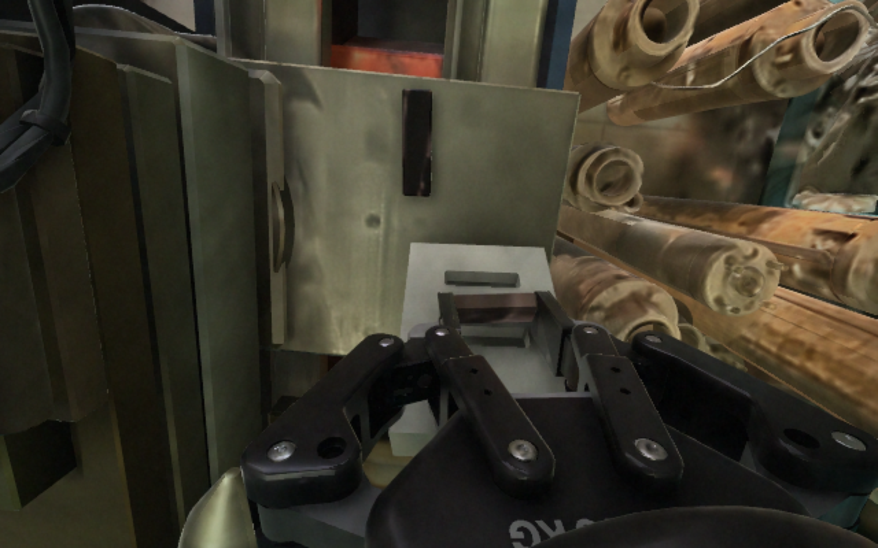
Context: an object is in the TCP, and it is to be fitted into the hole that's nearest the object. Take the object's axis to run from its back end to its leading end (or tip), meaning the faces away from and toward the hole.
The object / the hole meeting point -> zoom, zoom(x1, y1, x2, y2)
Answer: zoom(420, 220, 600, 400)
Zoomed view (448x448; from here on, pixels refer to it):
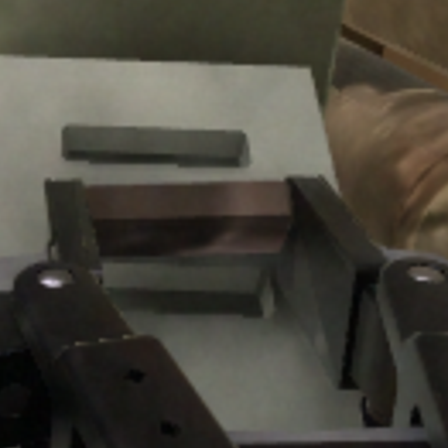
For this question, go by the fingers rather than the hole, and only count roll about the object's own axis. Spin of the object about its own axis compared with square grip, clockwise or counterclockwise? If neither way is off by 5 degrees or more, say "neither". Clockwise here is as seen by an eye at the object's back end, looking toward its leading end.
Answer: neither
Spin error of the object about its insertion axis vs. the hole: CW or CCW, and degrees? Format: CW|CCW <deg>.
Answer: CCW 3.9
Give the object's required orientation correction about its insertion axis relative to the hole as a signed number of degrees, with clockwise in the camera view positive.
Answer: 3.9°
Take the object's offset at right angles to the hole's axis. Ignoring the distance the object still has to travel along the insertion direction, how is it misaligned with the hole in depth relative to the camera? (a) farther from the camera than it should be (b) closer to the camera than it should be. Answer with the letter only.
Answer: a
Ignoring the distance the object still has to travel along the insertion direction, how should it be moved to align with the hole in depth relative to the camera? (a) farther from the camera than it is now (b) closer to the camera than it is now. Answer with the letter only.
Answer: b
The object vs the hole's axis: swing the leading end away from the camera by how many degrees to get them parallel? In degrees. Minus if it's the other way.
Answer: -10.0
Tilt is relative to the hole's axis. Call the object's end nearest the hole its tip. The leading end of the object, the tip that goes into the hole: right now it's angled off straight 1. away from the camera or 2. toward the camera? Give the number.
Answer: 1
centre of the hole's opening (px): (165, 288)
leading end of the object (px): (178, 236)
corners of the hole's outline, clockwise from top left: (58, 260), (268, 268), (276, 317), (57, 309)
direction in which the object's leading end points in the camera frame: [-0.01, 0.54, 0.84]
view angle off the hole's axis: 34.3 degrees
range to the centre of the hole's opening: 17.9 cm
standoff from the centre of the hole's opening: 6 mm
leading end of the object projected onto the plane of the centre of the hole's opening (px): (175, 254)
